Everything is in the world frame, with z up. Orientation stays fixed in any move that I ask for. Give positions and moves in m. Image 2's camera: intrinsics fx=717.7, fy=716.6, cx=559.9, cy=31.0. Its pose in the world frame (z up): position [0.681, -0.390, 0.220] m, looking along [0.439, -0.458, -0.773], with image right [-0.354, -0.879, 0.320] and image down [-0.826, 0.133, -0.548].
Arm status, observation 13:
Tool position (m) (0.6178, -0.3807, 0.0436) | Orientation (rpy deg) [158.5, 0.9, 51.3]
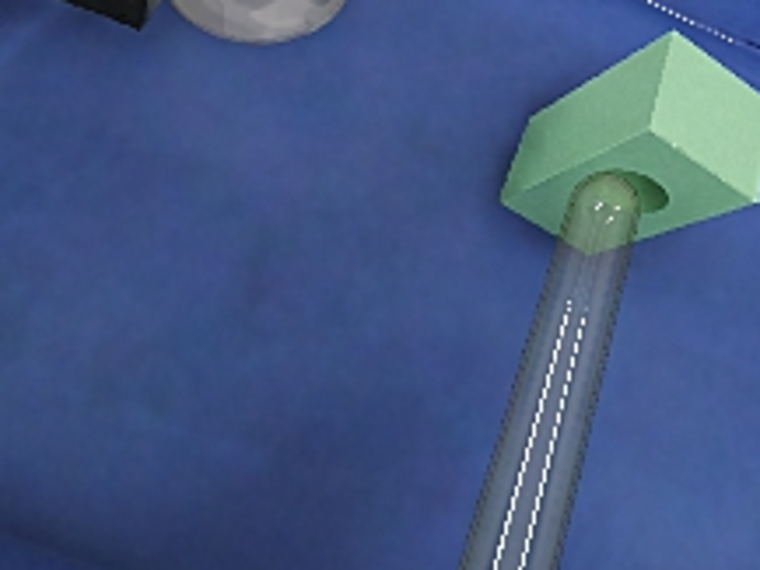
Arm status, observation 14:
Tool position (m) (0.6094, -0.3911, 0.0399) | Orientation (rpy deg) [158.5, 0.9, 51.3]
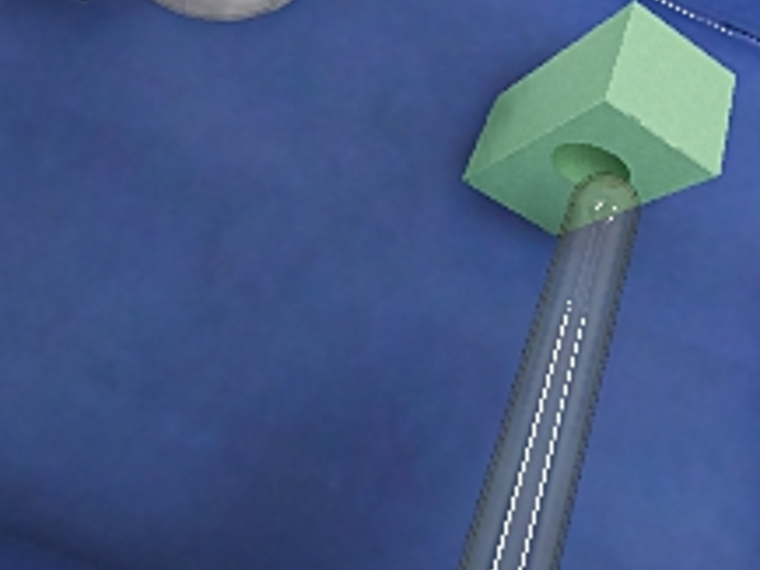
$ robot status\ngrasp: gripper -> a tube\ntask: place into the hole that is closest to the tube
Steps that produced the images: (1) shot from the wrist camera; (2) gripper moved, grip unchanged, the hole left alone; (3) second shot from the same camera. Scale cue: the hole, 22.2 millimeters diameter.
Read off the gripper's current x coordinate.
0.6094 m
